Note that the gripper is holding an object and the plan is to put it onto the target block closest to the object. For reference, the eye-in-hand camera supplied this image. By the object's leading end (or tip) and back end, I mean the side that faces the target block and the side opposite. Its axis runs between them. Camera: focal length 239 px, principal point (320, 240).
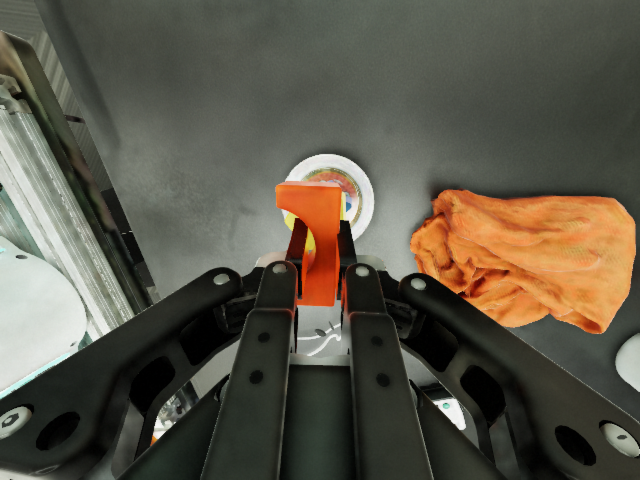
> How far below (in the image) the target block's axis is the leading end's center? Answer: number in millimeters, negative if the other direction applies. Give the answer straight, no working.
5.5
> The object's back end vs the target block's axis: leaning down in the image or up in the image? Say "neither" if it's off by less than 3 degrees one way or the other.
neither
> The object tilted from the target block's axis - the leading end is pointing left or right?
Left
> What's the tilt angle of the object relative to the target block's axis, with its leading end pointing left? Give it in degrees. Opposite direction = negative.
7
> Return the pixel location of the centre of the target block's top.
(315, 220)
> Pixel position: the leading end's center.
(310, 233)
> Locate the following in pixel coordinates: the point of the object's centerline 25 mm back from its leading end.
(307, 248)
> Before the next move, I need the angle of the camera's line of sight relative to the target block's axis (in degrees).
15 degrees
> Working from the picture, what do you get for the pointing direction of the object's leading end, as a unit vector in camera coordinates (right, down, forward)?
[0.02, -0.30, 0.95]
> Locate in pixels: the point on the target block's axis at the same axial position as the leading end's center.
(312, 225)
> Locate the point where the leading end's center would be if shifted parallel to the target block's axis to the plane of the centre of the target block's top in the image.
(314, 228)
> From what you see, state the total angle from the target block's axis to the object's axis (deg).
7 degrees
